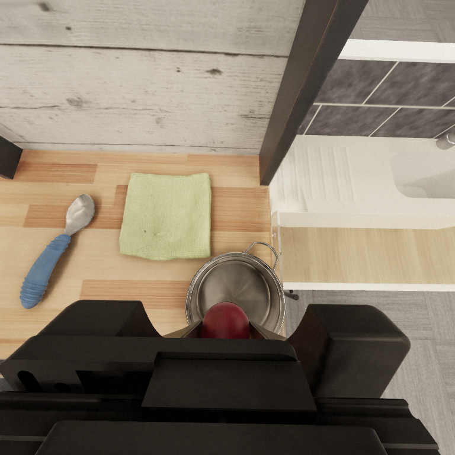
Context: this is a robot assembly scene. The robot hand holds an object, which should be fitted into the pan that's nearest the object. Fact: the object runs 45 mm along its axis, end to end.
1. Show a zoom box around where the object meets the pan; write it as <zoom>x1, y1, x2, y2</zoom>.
<zoom>110, 205, 360, 455</zoom>
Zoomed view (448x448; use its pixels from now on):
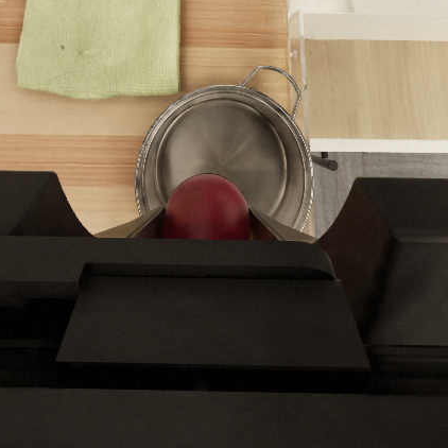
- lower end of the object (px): (206, 215)
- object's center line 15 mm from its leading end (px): (205, 234)
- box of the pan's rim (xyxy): [137, 87, 311, 275]
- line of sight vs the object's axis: 30°
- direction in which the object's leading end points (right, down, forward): [0.00, -0.01, 1.00]

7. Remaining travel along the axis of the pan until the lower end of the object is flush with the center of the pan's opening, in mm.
Can't tell exactly from nearly end-on: about 1 to 21 mm. A look from the side would help.
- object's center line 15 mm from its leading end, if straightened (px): (206, 225)
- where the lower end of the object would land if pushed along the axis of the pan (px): (206, 209)
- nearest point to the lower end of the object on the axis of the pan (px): (226, 179)

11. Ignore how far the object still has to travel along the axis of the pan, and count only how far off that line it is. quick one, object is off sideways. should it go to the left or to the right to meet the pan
to the right

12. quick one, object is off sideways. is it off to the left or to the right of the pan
to the left

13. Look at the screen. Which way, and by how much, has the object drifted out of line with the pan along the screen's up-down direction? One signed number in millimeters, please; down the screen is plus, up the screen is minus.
+16.6 mm

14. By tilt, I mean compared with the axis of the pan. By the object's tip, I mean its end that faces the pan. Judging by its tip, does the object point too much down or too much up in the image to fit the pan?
up

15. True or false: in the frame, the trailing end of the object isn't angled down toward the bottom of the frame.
False
